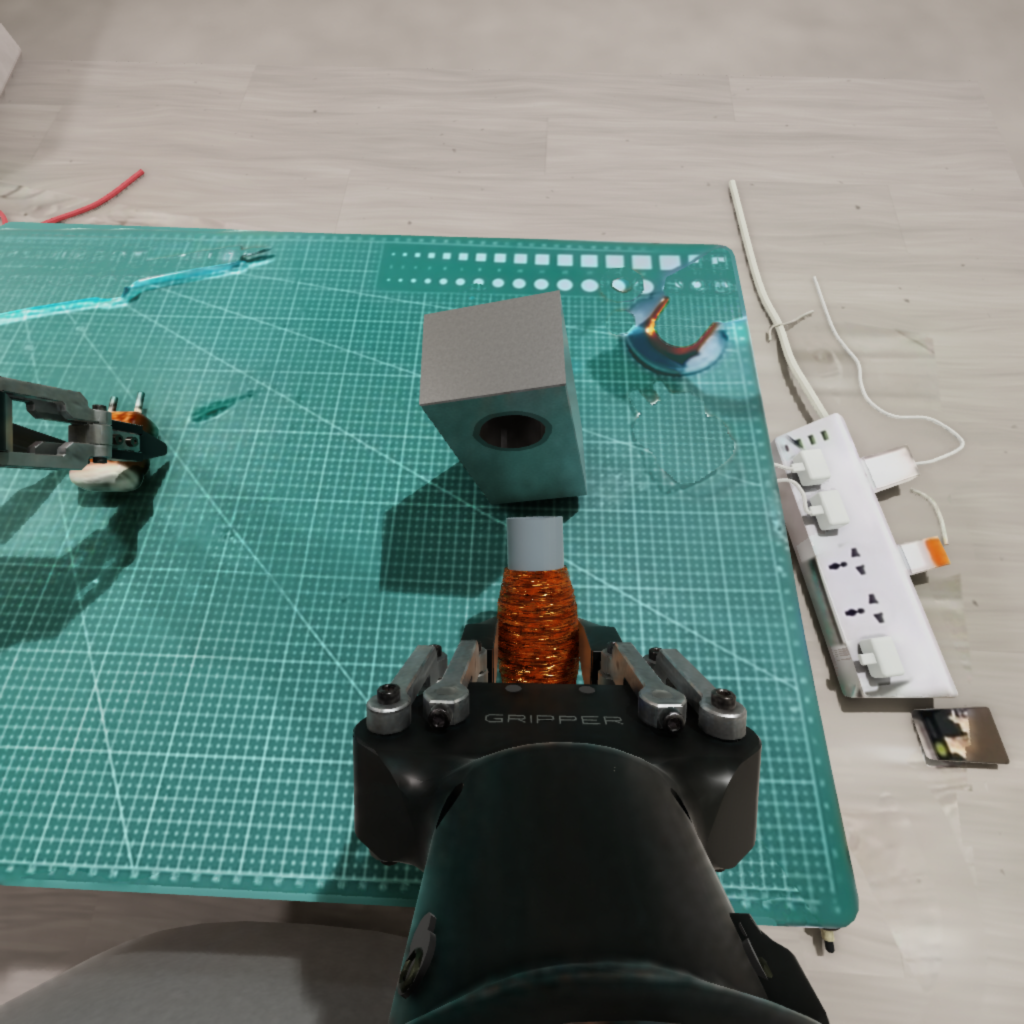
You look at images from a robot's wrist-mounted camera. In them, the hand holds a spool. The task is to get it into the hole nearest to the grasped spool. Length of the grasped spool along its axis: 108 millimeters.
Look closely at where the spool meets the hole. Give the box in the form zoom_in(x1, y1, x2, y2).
zoom_in(290, 300, 750, 760)
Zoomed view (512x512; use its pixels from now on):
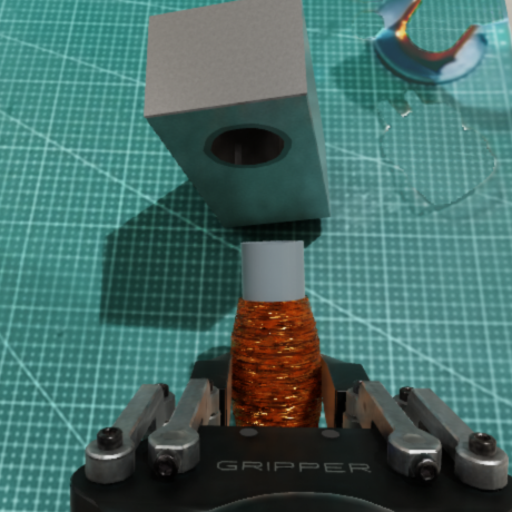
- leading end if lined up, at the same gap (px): [249, 233]
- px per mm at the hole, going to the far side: 1.2
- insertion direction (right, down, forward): [-0.02, -0.94, 0.35]
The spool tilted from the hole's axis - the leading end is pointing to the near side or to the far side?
near side
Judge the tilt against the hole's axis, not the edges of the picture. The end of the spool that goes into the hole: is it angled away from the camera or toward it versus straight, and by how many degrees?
Toward the camera, 21°
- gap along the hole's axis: 3.73 cm
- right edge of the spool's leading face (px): [303, 241]
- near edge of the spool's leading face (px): [272, 242]
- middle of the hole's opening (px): [247, 147]
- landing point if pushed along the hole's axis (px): [268, 158]
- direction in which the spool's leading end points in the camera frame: [-0.03, -1.00, -0.02]
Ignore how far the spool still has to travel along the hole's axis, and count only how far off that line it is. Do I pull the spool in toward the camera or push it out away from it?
Pull it in toward the camera, 9.6 mm.
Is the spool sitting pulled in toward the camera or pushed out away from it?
Pushed out away from the camera, 9.6 mm.
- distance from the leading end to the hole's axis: 1.29 cm
